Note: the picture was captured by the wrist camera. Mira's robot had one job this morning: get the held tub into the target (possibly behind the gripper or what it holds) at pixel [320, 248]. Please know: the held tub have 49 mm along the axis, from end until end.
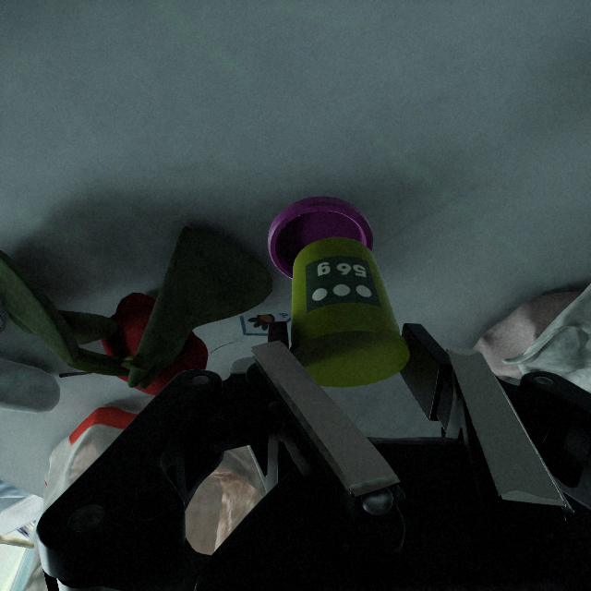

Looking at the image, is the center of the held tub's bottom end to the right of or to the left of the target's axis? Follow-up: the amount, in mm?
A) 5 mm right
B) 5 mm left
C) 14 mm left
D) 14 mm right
A
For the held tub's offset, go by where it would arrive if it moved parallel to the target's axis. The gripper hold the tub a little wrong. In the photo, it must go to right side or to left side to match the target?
Left side
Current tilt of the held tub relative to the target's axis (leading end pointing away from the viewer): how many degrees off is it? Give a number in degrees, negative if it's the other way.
-8
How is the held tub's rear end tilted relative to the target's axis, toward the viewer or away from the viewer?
away
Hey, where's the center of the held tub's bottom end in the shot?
[333, 264]
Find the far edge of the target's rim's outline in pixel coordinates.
[324, 280]
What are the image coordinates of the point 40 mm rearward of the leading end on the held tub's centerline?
[341, 341]
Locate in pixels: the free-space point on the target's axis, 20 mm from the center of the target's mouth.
[322, 277]
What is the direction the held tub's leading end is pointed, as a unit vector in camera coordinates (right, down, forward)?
[-0.02, -0.81, 0.59]
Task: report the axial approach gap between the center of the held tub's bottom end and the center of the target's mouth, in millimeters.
12 mm
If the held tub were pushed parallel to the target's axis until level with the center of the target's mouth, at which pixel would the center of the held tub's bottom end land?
[331, 247]
